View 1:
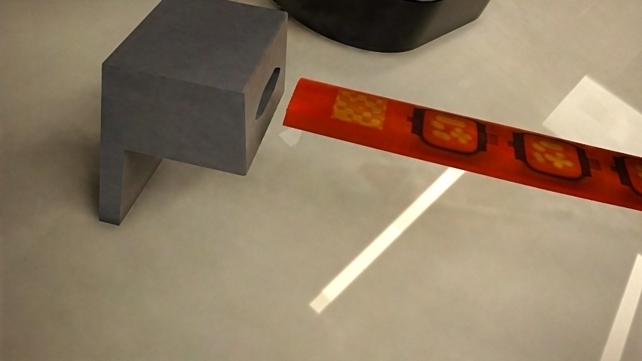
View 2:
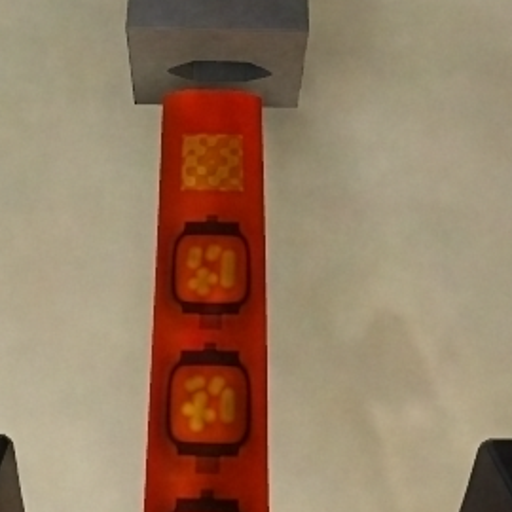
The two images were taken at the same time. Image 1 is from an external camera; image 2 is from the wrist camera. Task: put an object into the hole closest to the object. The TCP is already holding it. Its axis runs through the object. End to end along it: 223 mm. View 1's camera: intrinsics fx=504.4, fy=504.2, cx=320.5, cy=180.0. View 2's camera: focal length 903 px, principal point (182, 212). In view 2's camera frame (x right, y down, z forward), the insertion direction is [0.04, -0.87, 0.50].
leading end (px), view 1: (291, 98)
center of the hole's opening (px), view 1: (268, 91)
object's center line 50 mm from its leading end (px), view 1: (471, 142)
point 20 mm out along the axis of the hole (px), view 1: (339, 105)
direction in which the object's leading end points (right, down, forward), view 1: [-0.97, -0.24, 0.03]
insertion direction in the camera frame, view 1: [-0.97, -0.22, 0.08]
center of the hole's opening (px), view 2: (219, 71)
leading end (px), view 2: (212, 94)
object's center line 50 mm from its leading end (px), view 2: (209, 303)
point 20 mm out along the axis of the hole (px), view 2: (218, 143)
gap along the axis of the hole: 7.0 mm
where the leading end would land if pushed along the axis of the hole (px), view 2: (213, 70)
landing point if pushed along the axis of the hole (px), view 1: (267, 93)

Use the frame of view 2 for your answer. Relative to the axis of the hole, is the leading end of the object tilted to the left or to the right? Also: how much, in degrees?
left, 1°

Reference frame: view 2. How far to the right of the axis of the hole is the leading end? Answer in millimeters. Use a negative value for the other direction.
-1.6

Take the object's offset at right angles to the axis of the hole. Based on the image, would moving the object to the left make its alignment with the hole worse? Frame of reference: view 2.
Yes

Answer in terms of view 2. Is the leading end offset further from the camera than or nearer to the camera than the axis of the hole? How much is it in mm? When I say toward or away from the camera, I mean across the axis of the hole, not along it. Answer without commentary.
nearer, 0.3 mm

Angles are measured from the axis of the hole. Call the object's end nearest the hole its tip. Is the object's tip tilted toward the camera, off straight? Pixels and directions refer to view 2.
Yes.

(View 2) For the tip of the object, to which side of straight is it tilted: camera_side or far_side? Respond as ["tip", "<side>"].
["tip", "camera_side"]
